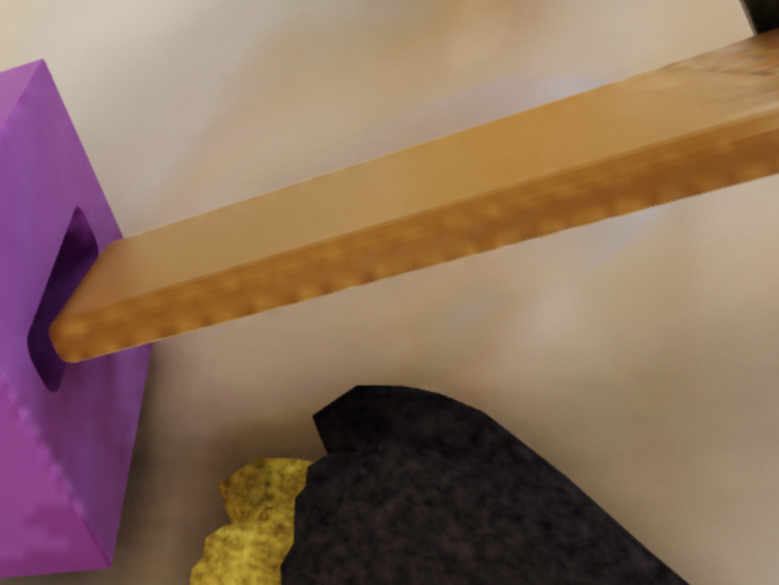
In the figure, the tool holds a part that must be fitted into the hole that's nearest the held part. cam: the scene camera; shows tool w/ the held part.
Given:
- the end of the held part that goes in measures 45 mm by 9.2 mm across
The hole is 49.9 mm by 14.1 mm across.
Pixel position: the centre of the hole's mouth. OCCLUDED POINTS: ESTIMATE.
[67, 291]

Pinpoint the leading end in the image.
[82, 299]

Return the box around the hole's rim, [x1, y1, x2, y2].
[23, 199, 100, 403]

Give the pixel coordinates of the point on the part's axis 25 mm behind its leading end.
[195, 266]

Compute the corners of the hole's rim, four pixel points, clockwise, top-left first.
[77, 199], [100, 249], [54, 403], [23, 346]

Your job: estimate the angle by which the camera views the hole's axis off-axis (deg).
67

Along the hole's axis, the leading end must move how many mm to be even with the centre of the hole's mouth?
2.2 mm

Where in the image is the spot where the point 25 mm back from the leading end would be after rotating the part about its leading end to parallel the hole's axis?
[198, 275]

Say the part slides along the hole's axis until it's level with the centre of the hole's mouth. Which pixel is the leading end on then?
[72, 302]

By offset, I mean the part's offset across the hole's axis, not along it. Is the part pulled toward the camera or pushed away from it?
pushed

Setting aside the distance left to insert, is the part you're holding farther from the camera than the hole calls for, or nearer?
Farther

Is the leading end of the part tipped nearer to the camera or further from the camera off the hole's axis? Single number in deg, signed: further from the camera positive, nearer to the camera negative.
2

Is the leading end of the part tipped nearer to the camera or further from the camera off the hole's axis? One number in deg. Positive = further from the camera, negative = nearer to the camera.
2

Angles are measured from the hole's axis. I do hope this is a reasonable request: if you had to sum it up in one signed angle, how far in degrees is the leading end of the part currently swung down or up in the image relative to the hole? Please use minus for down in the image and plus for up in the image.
-4°

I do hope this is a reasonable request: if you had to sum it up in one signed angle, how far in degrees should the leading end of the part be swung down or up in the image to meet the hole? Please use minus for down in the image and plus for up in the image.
+4°

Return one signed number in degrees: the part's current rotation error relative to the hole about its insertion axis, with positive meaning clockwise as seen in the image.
14

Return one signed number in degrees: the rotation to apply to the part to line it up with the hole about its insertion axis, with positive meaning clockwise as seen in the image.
-14
